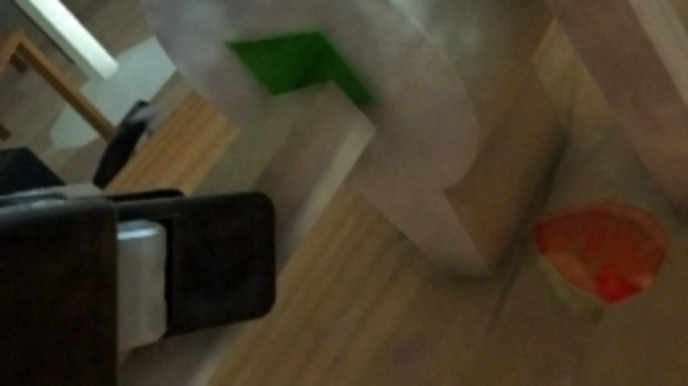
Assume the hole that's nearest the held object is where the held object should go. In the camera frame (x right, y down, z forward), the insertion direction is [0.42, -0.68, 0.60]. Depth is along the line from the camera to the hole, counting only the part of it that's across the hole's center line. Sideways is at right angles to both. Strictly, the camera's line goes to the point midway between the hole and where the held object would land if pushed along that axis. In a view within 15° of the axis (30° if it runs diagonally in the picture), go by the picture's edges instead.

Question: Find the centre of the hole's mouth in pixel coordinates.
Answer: (299, 71)
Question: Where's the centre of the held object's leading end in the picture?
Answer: (320, 112)
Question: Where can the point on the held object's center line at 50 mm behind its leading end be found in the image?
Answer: (173, 317)
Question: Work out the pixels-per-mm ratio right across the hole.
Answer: 4.9
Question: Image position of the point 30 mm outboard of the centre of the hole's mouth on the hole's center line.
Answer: (215, 183)
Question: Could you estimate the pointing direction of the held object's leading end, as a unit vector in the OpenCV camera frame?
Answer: [0.42, -0.68, 0.60]
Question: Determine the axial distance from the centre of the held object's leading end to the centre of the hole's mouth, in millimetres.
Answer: 3.9 mm
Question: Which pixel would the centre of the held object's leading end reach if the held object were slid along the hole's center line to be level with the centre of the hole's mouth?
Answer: (330, 98)
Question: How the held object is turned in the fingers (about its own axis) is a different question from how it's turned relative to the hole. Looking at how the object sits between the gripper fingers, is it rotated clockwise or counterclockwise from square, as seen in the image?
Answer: Counterclockwise
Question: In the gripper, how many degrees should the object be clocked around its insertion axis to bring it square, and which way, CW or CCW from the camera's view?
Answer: 8° CW
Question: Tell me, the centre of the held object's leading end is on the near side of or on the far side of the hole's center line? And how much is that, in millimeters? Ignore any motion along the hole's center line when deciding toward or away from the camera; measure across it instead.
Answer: far side, 1.8 mm
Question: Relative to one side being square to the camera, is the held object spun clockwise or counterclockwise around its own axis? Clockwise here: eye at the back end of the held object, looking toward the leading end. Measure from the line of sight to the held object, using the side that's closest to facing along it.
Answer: clockwise
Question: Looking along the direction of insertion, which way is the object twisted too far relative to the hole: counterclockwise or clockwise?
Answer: counterclockwise
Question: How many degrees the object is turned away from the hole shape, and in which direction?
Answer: 8° counterclockwise
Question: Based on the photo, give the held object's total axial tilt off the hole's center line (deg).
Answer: 0°
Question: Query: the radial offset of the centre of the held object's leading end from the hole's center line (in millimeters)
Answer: 8.6 mm
